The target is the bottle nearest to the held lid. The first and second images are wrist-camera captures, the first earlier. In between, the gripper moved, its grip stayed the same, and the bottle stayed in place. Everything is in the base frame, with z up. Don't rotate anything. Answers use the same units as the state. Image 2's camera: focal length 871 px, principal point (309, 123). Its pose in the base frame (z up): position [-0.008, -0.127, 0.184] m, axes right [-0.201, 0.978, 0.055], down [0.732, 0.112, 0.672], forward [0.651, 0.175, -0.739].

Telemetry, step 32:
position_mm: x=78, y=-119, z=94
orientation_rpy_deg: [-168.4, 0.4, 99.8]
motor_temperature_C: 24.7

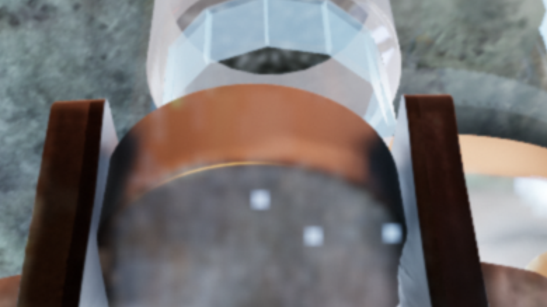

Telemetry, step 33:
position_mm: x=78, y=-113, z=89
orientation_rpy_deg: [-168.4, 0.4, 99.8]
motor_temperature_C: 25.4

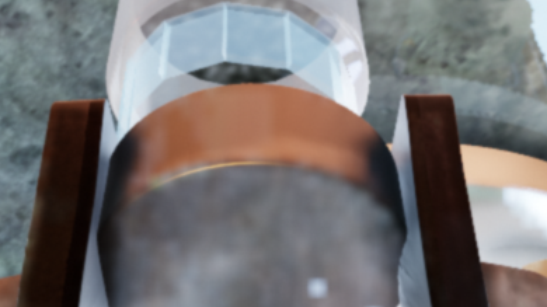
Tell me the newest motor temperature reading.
25.4 C
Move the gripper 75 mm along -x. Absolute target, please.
x=3, y=-113, z=89
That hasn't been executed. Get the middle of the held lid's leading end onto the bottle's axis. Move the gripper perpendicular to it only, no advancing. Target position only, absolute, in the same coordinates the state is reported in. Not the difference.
x=76, y=-115, z=89
